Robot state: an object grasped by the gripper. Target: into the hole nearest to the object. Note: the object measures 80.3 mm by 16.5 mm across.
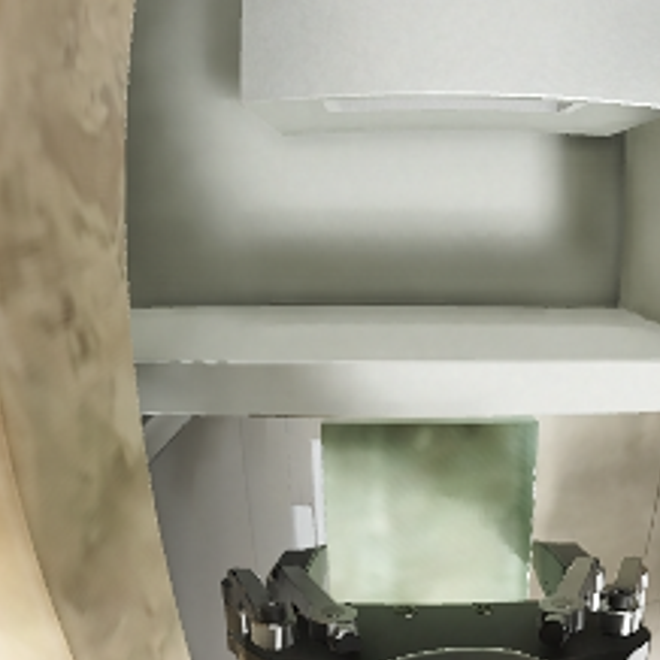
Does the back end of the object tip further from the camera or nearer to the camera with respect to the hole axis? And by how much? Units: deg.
Nearer, 7°
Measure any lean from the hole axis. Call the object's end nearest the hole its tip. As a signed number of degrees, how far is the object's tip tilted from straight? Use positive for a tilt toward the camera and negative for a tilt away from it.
-7°
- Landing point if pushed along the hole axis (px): (423, 104)
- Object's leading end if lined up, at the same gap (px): (459, 416)
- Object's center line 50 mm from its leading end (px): (429, 538)
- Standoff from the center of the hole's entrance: 114 mm
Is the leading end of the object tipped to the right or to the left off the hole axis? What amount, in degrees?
Right, 1°
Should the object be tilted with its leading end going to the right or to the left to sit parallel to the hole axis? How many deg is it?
Left, 1°
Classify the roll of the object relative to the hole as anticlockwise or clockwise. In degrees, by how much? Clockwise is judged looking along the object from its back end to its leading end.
Anticlockwise, 4°
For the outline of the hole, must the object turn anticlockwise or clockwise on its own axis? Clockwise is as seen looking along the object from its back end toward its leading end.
Clockwise
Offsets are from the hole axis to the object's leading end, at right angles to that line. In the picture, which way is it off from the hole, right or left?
left
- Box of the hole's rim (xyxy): [335, 101, 575, 112]
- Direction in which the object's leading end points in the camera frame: [-0.01, -0.99, -0.11]
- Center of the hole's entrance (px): (455, 103)
